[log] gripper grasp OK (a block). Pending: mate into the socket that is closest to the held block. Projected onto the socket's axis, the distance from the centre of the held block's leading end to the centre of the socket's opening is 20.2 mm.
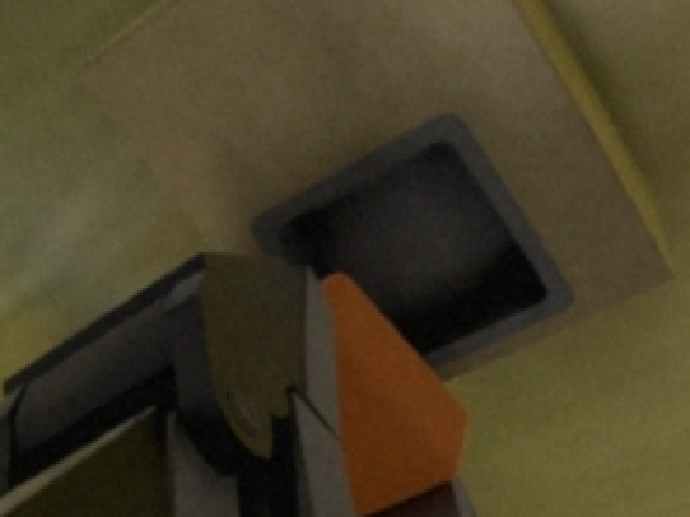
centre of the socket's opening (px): [412, 264]
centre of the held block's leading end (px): [334, 384]
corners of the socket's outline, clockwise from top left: [270, 230], [446, 135], [552, 297], [383, 373]
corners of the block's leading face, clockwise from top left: [200, 355], [343, 263], [475, 413], [327, 484]
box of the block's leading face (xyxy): [200, 263, 475, 484]
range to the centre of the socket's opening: 15.0 cm
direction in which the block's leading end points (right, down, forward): [0.20, -0.47, 0.86]
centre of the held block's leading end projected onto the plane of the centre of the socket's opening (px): [353, 309]
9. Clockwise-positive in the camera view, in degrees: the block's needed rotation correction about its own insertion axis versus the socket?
7°
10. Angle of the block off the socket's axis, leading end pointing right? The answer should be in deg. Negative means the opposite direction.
6
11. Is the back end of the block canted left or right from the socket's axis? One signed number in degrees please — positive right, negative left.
-6
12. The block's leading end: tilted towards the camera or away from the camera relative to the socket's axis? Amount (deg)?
0°
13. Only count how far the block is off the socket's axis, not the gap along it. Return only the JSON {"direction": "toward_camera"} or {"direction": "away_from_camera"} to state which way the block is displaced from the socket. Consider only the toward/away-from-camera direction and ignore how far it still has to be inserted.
{"direction": "away_from_camera"}
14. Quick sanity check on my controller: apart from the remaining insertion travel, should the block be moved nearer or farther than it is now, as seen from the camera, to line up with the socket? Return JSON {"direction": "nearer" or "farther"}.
{"direction": "nearer"}
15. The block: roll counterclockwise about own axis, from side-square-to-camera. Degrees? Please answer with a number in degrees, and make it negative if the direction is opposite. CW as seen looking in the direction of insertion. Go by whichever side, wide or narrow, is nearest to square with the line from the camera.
-31
